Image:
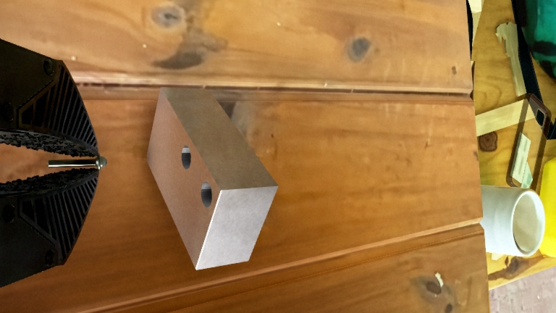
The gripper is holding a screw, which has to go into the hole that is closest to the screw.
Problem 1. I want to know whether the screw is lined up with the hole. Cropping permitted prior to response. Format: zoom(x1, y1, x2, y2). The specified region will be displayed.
zoom(30, 30, 240, 240)
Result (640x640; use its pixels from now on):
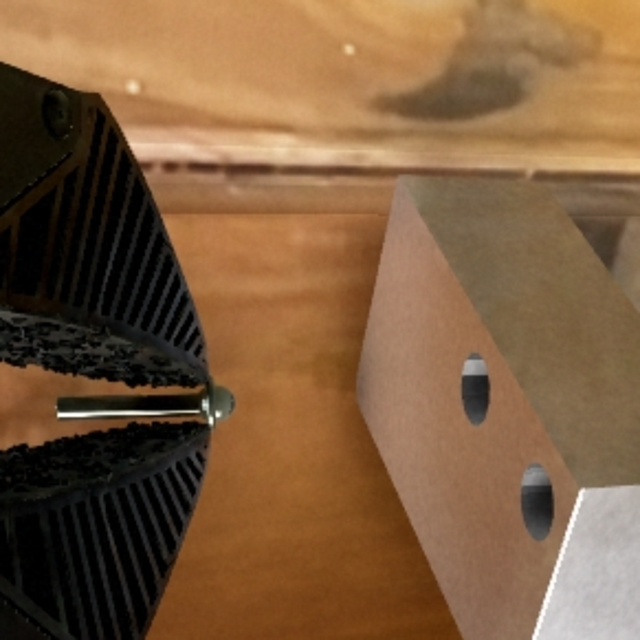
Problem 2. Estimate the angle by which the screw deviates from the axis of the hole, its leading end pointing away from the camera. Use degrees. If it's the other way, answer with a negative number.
-12
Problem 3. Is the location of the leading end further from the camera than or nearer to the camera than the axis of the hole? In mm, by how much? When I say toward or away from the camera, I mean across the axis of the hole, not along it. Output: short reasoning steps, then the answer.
Leading end at (235, 402), hole at (475, 389)
Gap along the axis ≈ 33.1 mm
Pushed straight in, it lands at (456, 395)
Its miss has a component of 18.5 px further from the camera
Scale that way ≈ 2.49 px/mm
Offset = 18.5 / 2.49 = 7.4 mm
=> 7.4 mm further
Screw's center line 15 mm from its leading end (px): (119, 406)
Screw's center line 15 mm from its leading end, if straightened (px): (120, 406)
